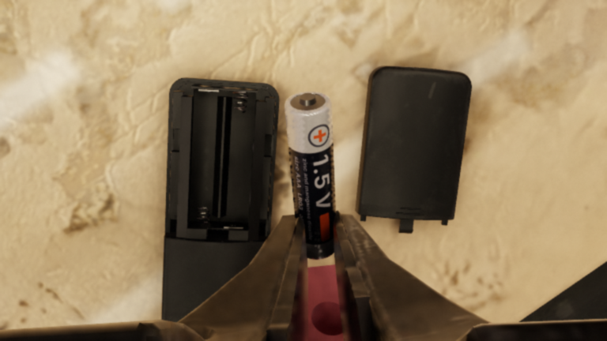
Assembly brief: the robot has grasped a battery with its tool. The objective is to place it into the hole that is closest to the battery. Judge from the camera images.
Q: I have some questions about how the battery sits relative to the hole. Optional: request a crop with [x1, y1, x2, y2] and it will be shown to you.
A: [210, 91, 460, 341]
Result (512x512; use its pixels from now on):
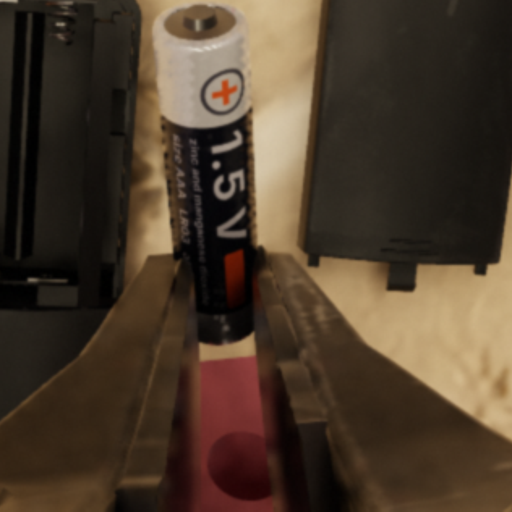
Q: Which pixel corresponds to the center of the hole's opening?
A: (246, 465)
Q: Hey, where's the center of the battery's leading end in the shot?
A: (219, 318)
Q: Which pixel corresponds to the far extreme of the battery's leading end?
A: (228, 291)
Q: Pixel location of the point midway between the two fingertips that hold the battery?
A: (214, 245)
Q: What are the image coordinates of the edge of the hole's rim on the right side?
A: (284, 476)
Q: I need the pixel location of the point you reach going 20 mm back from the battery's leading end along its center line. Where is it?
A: (211, 194)
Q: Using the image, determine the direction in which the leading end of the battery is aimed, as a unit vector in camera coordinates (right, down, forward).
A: [0.06, 0.81, 0.58]
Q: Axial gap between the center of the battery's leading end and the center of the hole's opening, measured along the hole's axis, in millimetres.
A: 24 mm
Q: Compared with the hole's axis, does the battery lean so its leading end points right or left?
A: Right
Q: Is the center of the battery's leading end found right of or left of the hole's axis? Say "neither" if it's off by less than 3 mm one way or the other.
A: Left
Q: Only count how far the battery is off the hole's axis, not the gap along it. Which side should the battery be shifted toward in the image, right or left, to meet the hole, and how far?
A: Right, 8 mm
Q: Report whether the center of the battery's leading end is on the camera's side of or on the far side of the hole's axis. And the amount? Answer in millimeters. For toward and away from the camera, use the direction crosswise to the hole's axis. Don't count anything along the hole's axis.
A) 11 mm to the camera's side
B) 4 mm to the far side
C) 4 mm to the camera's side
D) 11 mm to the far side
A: B
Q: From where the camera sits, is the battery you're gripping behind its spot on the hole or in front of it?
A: Behind
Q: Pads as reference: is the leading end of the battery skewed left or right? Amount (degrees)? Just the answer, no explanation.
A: 0°
